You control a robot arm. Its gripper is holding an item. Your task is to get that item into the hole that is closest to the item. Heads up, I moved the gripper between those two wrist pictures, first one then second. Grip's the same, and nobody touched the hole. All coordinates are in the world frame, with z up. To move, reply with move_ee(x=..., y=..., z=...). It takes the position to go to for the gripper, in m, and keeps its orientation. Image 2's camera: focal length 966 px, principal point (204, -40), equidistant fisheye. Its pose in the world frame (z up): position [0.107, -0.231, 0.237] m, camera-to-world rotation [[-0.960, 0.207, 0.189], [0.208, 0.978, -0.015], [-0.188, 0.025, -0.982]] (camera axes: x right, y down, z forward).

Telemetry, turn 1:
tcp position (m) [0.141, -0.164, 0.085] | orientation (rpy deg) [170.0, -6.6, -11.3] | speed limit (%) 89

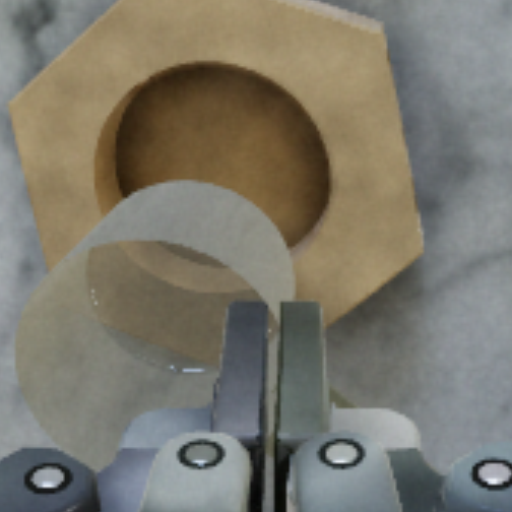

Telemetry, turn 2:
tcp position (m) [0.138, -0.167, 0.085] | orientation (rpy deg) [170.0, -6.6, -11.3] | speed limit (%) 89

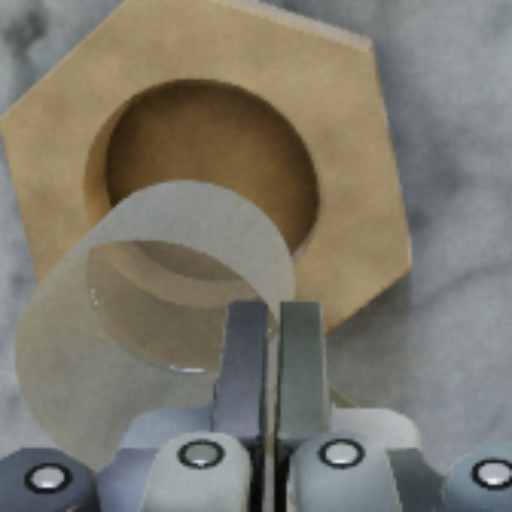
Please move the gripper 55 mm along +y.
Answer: move_ee(x=0.138, y=-0.112, z=0.085)
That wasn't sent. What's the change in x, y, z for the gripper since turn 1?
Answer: [-0.003, -0.003, 0.000]
